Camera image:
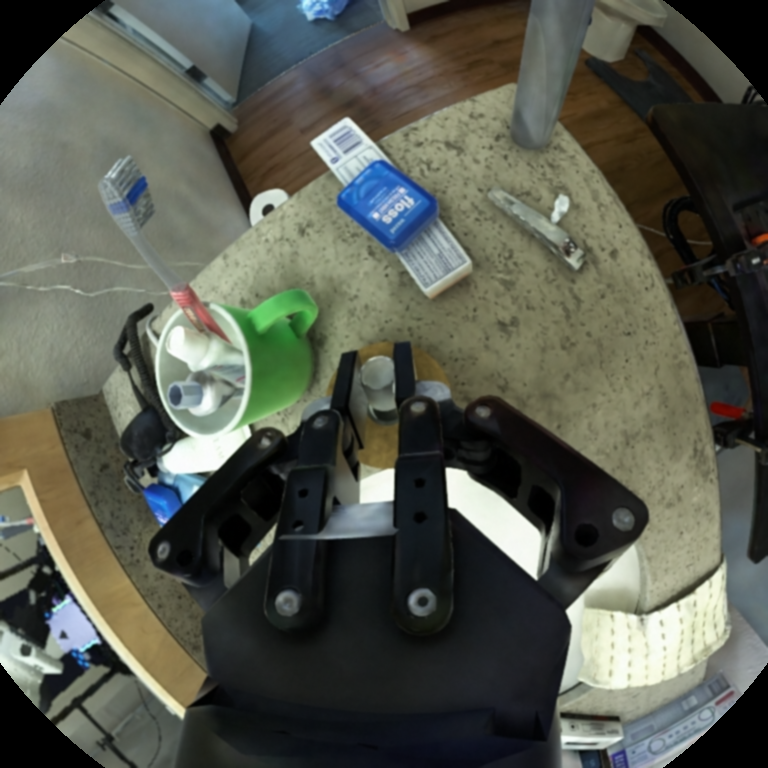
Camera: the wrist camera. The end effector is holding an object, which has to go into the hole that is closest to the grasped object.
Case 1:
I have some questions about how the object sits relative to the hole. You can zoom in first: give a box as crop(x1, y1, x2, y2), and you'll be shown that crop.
crop(340, 340, 440, 440)
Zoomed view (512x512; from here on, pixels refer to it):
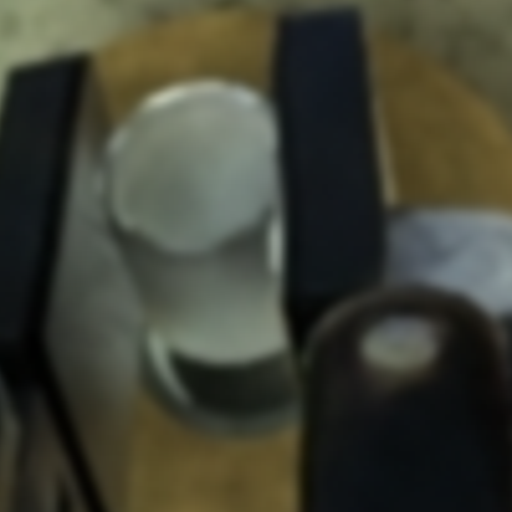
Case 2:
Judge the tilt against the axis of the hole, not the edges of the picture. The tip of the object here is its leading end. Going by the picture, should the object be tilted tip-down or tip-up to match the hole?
tip-up
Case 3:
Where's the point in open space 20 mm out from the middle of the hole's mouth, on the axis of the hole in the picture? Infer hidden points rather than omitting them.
(216, 292)
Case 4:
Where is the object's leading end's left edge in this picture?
(132, 273)
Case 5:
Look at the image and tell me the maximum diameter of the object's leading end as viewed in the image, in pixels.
212 px
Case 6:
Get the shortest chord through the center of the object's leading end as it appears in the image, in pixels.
188 px
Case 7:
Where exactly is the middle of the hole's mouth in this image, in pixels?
(242, 324)
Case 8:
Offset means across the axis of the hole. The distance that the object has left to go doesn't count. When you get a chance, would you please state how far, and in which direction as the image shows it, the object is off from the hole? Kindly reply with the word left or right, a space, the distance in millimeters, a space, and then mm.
right 2.9 mm
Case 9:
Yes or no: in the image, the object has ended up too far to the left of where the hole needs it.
No
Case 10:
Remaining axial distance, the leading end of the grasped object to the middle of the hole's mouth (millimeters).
Hard to tell from nearly end-on: about 13 to 31 mm. A side view would help.
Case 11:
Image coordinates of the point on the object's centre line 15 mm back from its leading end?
(202, 191)
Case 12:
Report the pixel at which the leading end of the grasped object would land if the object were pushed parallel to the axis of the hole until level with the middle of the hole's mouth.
(270, 318)
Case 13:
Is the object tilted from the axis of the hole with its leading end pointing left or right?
right
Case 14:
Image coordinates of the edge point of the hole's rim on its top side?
(242, 230)
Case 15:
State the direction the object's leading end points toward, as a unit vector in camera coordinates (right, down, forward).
[0.18, 0.43, 0.89]
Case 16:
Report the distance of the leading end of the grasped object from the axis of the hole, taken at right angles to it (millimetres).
3.0 mm
